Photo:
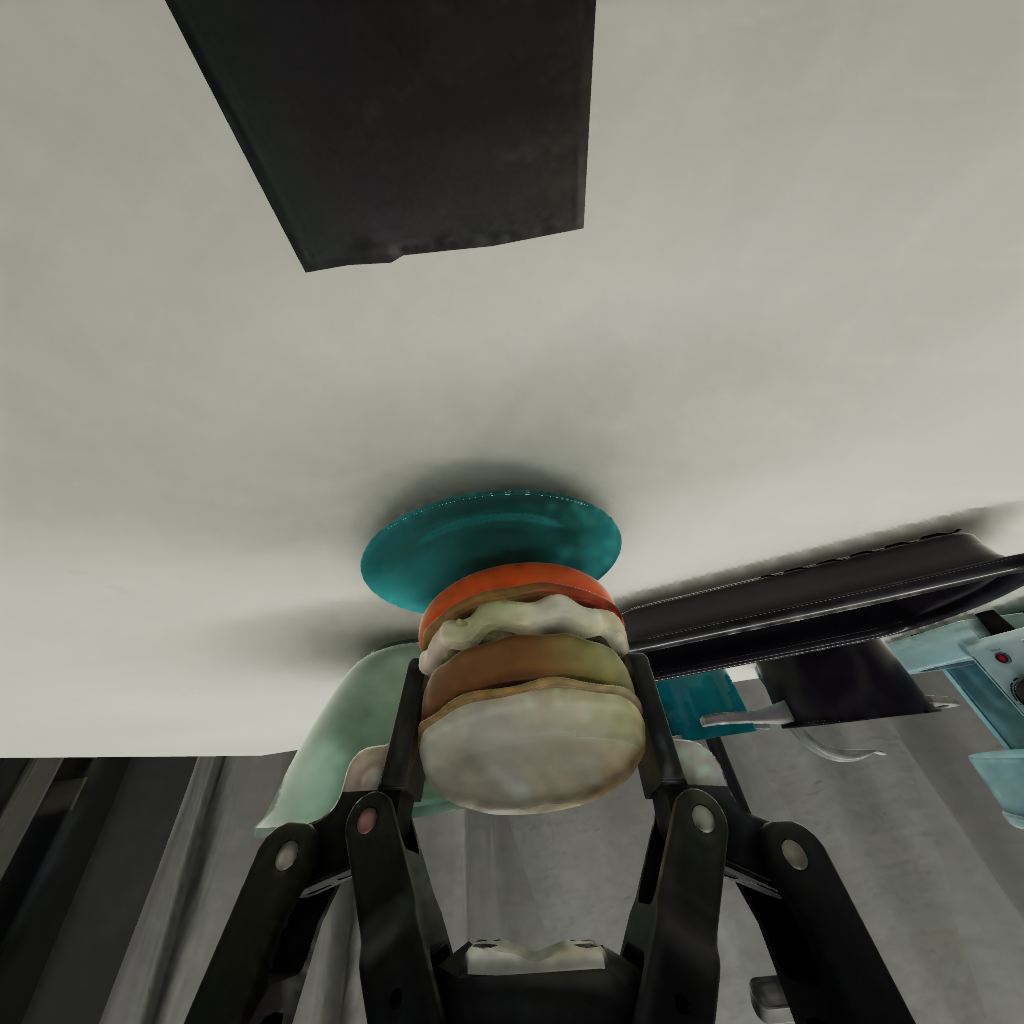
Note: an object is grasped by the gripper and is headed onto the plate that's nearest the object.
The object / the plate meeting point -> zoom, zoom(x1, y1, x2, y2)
zoom(210, 390, 730, 910)
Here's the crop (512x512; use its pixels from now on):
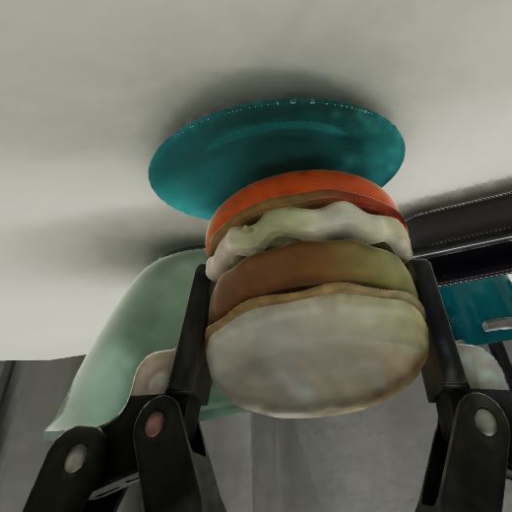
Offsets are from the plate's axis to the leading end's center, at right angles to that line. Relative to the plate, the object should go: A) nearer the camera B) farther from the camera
A
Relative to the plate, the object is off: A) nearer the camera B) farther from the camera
B
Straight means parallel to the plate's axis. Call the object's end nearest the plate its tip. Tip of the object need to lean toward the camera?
Yes
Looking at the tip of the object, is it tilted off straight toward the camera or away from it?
Away
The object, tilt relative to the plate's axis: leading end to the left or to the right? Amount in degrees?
1° right
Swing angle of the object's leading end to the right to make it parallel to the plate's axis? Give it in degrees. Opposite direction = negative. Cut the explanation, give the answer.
-1
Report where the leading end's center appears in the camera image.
(302, 226)
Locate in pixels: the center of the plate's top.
(281, 180)
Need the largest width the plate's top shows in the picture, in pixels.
259
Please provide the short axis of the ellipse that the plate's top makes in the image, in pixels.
120
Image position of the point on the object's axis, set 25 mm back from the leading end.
(310, 288)
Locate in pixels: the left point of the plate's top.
(155, 196)
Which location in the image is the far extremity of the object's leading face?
(306, 267)
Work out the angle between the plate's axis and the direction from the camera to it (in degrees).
64
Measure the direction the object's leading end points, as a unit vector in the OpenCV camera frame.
[-0.10, -0.65, 0.75]
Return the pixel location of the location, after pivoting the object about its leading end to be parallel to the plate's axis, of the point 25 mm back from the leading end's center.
(311, 292)
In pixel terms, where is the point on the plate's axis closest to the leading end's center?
(285, 217)
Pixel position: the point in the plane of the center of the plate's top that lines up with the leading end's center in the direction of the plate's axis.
(298, 191)
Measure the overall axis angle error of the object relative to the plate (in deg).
13
